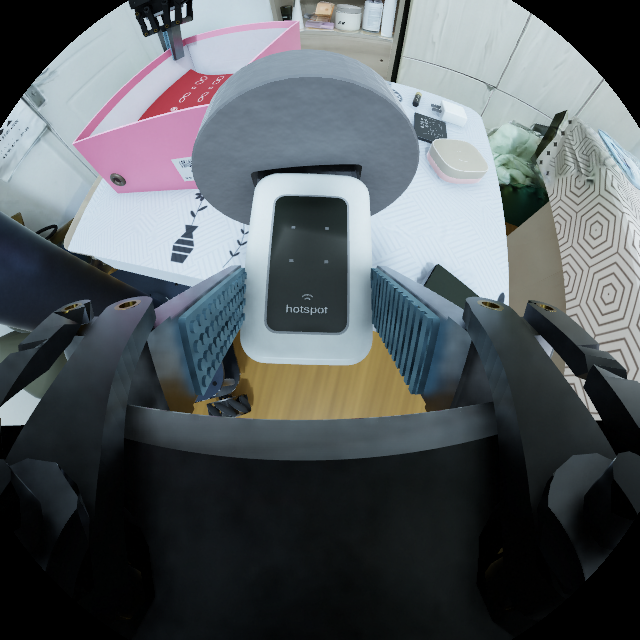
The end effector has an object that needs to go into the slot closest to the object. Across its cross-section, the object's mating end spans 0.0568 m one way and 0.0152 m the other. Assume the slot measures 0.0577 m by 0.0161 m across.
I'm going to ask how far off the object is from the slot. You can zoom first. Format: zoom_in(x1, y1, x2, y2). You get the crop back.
zoom_in(220, 100, 560, 440)
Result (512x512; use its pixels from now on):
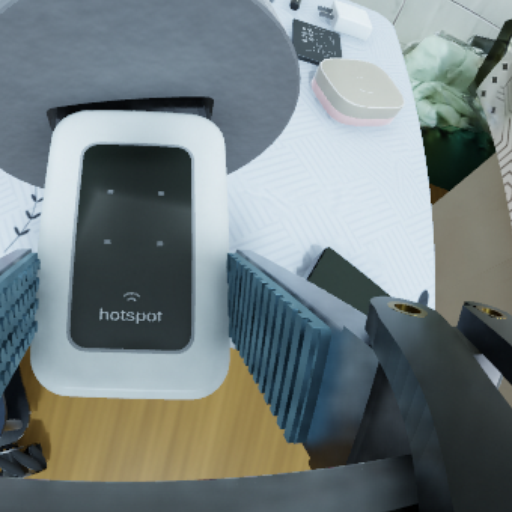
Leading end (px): (139, 120)
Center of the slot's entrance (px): (130, 114)
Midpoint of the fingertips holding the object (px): (133, 286)
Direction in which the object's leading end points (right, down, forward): [0.03, -0.99, 0.10]
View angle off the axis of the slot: 47°
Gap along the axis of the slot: 2.7 mm
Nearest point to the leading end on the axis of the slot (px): (131, 120)
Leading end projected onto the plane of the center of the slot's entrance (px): (138, 114)

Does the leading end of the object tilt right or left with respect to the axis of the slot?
Right

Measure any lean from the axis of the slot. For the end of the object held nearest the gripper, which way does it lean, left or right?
left

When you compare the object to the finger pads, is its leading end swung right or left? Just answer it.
Right

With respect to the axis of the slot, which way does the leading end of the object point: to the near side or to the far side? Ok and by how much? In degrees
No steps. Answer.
6° to the near side

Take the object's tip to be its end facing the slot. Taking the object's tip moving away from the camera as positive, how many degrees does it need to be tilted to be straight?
6°

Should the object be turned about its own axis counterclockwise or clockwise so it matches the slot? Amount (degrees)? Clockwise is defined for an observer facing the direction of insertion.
3° counterclockwise
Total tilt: 8°
